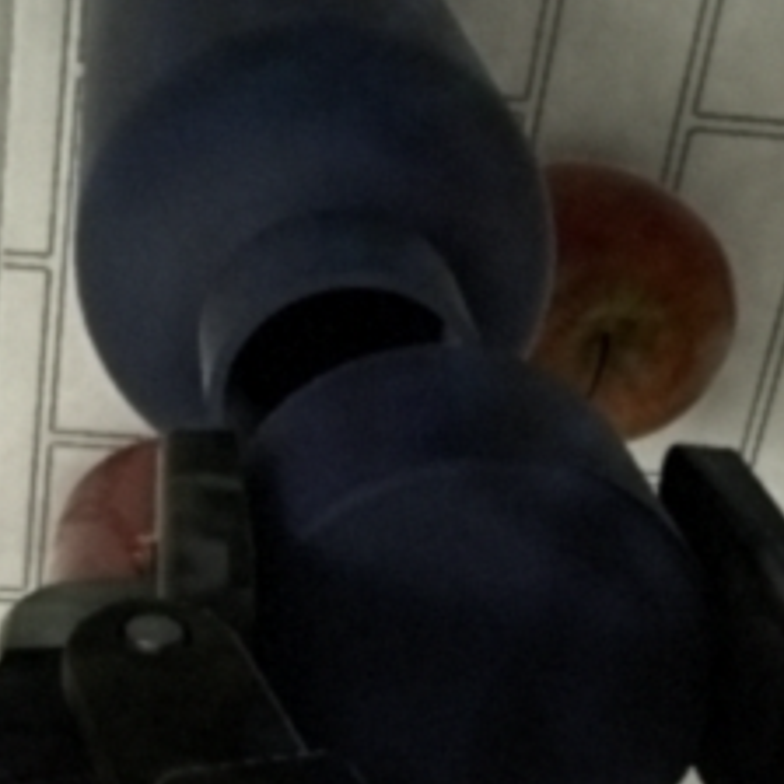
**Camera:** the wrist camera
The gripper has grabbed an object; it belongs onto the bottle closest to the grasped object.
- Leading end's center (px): [427, 543]
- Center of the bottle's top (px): [349, 403]
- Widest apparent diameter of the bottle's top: 288 px
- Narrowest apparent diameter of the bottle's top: 251 px
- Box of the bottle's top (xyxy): [207, 273, 492, 525]
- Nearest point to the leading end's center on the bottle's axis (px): [410, 648]
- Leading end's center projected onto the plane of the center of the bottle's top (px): [360, 314]

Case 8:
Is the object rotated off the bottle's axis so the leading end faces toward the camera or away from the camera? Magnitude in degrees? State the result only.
Away, 6°

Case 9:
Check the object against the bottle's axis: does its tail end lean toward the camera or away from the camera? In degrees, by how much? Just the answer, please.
Toward, 6°

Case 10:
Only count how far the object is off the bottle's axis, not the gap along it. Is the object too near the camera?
Yes
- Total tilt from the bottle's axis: 6°
